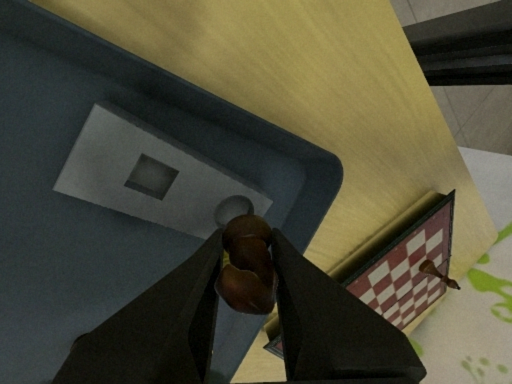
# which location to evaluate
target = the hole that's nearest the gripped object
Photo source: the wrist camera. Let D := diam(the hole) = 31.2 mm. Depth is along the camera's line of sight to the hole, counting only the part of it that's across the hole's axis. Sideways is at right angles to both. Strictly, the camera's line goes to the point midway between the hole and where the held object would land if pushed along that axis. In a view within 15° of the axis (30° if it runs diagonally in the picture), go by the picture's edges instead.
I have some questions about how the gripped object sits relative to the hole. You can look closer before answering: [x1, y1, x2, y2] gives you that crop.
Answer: [130, 100, 360, 330]
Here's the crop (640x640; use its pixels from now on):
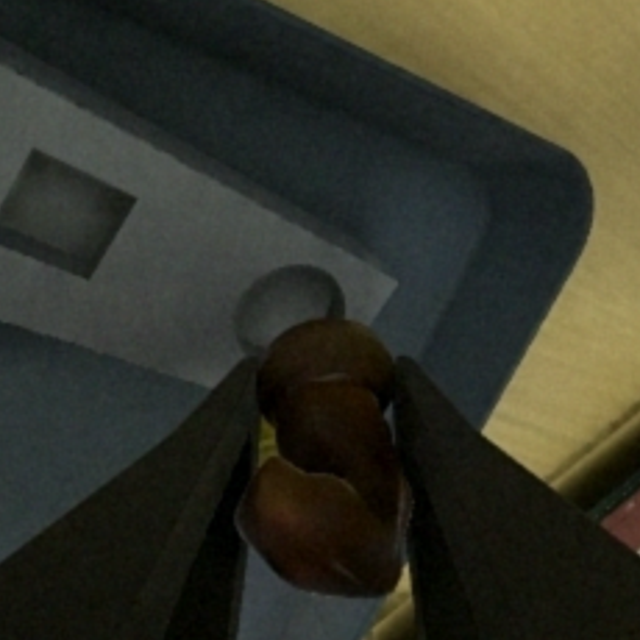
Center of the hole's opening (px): [291, 317]
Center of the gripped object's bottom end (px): [323, 369]
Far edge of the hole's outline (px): [313, 356]
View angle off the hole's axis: 35°
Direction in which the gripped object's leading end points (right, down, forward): [-0.16, -0.50, 0.85]
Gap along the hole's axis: 3.39 cm
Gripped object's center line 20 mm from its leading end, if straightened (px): [360, 433]
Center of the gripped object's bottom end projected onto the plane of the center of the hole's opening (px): [280, 294]
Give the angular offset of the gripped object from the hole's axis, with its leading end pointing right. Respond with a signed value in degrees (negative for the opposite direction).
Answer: 13
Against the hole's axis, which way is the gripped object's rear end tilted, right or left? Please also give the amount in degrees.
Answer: 13° left
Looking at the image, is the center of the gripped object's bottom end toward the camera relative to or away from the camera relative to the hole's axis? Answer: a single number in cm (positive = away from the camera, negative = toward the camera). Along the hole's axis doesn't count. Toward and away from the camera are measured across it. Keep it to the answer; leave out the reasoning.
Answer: -0.81
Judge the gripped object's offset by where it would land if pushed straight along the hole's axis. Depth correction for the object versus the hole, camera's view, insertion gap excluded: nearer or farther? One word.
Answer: farther
